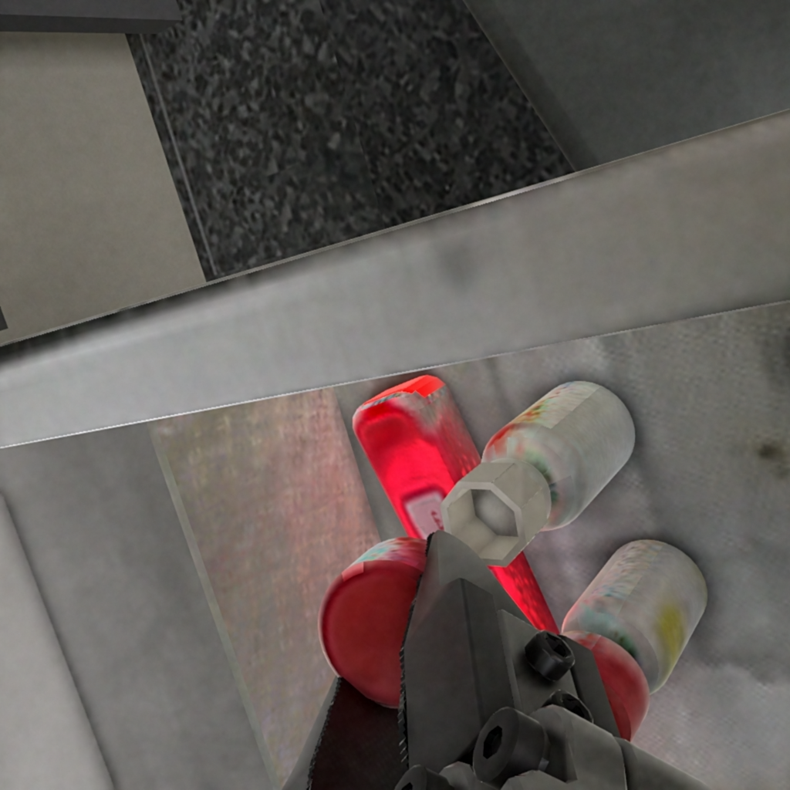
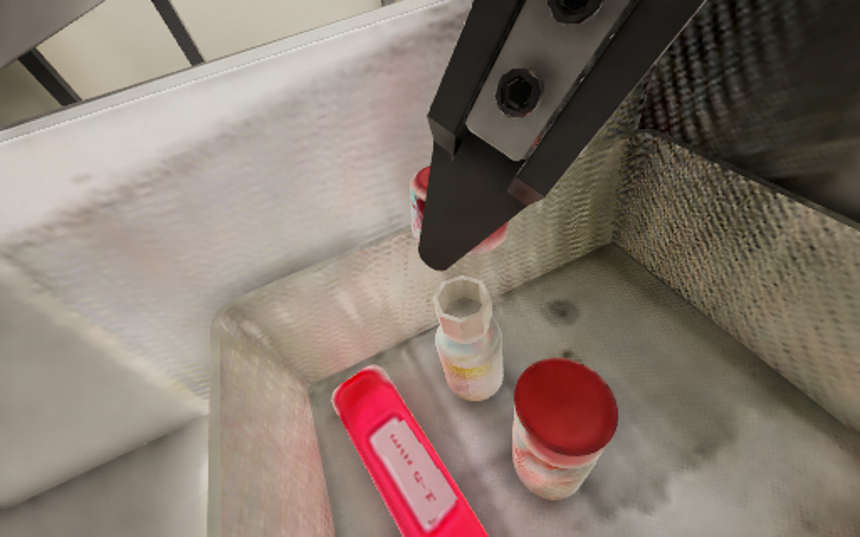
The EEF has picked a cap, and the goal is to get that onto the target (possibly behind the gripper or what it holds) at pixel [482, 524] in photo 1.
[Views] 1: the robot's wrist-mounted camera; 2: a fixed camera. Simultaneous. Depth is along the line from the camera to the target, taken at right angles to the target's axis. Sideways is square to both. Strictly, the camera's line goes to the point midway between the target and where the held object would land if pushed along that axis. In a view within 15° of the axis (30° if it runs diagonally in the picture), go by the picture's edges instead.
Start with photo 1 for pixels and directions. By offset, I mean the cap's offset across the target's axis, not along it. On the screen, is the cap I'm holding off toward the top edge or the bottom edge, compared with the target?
bottom
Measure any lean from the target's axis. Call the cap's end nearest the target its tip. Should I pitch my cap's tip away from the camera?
No.
